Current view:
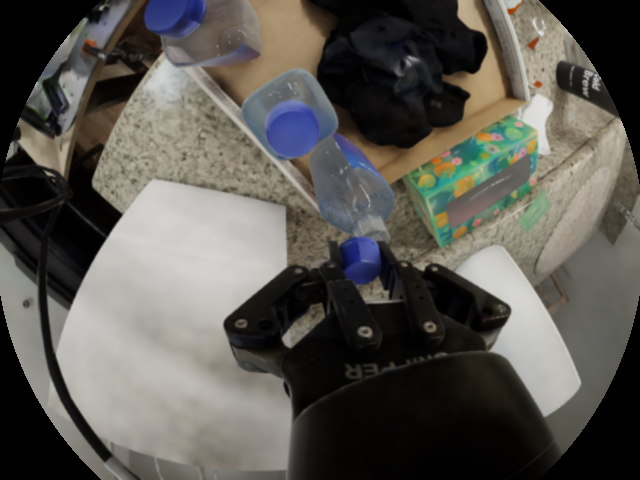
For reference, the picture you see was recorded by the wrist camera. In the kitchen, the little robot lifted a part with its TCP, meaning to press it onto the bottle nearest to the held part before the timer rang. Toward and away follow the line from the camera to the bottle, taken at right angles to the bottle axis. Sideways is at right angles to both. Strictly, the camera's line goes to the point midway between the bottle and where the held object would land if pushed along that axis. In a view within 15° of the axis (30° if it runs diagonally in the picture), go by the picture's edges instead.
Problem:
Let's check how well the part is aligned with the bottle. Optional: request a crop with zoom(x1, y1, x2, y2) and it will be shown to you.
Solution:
zoom(280, 190, 410, 320)
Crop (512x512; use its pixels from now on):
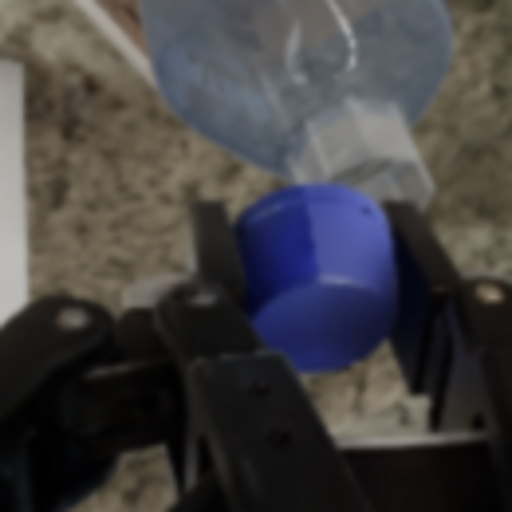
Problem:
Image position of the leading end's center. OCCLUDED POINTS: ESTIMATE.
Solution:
(306, 241)
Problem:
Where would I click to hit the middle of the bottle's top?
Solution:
(372, 201)
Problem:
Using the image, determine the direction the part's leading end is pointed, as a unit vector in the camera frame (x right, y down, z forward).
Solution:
[0.00, -0.68, 0.74]
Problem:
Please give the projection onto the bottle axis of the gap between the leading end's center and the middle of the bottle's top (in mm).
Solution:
4.5 mm
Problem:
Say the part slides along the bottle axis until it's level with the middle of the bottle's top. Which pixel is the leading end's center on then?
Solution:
(301, 225)
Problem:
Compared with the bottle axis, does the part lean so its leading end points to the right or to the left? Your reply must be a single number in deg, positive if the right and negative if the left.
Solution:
5
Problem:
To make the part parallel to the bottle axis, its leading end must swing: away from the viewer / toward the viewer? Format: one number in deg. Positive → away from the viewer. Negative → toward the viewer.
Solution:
-2
